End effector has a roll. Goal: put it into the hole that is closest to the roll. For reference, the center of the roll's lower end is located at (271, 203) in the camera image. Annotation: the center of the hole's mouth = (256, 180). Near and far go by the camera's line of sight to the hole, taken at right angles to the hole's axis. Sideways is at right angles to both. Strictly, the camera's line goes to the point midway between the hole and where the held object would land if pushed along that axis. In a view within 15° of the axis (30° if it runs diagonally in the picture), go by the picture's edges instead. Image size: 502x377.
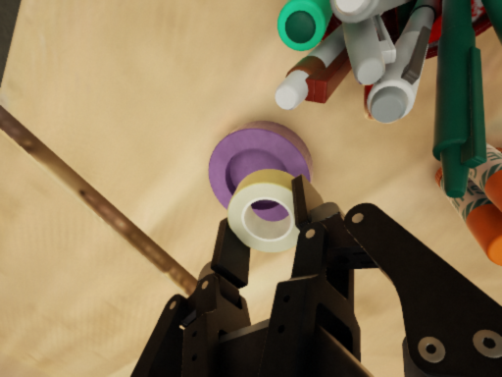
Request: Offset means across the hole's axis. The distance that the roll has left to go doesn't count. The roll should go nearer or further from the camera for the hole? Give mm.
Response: Further, 15 mm.

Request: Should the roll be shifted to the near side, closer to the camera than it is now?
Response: No

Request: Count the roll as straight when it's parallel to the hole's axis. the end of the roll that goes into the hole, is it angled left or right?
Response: left

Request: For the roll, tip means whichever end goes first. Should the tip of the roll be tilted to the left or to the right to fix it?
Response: The tip should be tilted to the right.

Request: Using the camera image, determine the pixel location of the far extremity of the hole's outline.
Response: (243, 205)

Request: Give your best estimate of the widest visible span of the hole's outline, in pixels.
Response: 67

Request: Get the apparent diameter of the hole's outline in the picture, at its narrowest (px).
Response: 58

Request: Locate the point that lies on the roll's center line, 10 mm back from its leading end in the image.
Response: (269, 212)

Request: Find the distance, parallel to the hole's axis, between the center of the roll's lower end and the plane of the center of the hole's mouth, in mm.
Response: 42 mm

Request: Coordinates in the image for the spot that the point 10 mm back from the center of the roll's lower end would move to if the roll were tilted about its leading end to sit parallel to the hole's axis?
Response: (267, 212)

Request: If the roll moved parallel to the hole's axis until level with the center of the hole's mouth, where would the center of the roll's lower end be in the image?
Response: (283, 175)
